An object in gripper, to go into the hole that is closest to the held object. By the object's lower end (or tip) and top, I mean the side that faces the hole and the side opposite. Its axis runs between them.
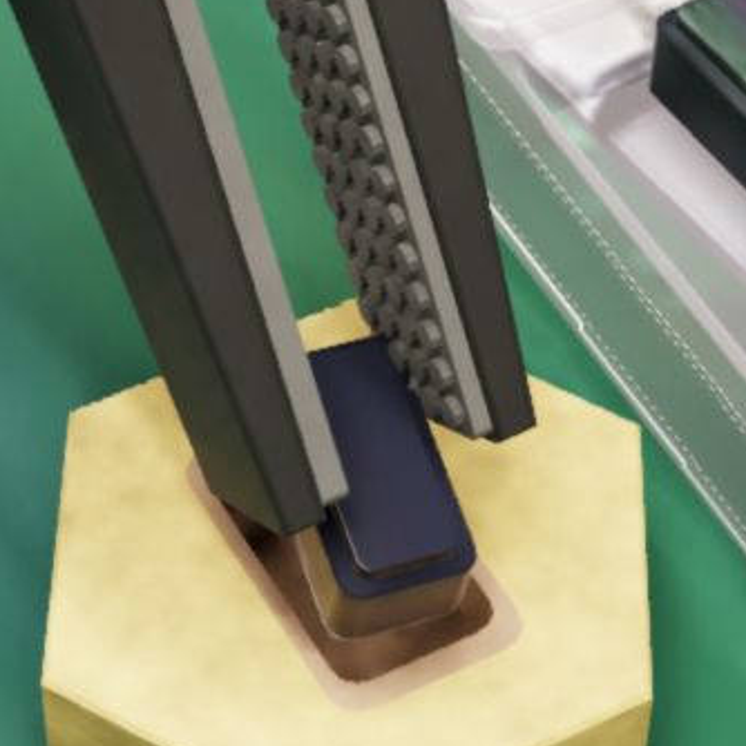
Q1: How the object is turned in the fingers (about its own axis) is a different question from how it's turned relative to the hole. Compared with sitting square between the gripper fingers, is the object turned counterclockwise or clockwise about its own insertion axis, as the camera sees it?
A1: Clockwise
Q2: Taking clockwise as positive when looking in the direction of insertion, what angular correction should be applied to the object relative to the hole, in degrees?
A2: -9°
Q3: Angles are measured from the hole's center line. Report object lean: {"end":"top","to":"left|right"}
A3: {"end":"top","to":"right"}
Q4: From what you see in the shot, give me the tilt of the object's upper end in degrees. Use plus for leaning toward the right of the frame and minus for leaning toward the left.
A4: 7°
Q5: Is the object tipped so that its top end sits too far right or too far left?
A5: right
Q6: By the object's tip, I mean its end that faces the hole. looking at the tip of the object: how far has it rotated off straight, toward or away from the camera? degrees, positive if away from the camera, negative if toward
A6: +13°
